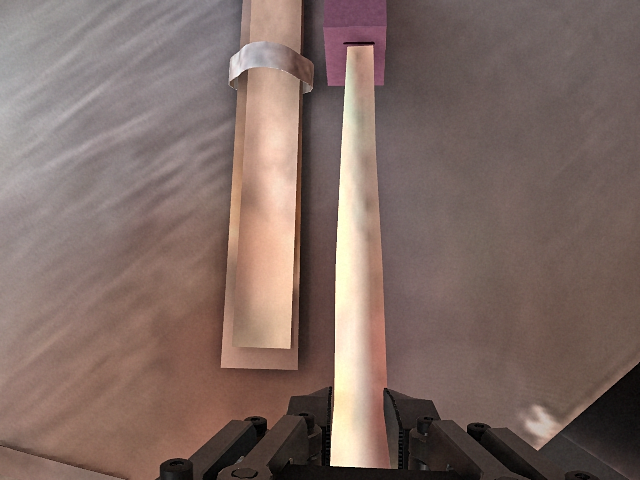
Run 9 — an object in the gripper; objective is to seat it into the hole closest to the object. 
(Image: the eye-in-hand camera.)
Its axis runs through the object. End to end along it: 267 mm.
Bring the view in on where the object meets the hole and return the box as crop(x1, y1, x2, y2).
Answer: crop(310, 30, 420, 140)
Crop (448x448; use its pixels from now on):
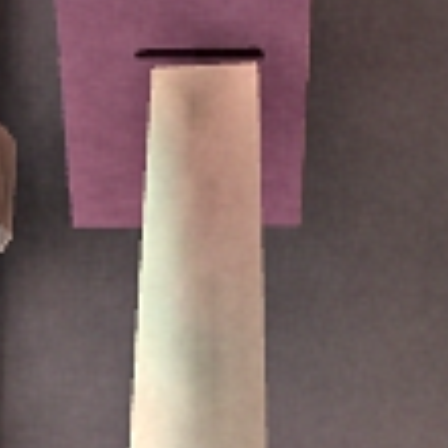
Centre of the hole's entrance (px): [199, 53]
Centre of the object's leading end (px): [204, 66]
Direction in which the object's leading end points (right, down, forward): [0.03, -0.93, 0.35]
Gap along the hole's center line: 3.4 mm
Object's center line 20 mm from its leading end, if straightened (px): [203, 204]
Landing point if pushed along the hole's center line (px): [205, 43]
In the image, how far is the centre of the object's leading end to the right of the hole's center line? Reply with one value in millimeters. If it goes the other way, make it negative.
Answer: 0.7
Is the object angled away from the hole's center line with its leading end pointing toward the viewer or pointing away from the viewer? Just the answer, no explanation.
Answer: Toward
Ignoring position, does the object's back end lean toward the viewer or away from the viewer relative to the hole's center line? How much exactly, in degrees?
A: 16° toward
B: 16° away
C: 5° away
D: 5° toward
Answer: C
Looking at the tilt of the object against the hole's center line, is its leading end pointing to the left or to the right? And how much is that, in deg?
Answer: 0°
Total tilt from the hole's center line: 5°
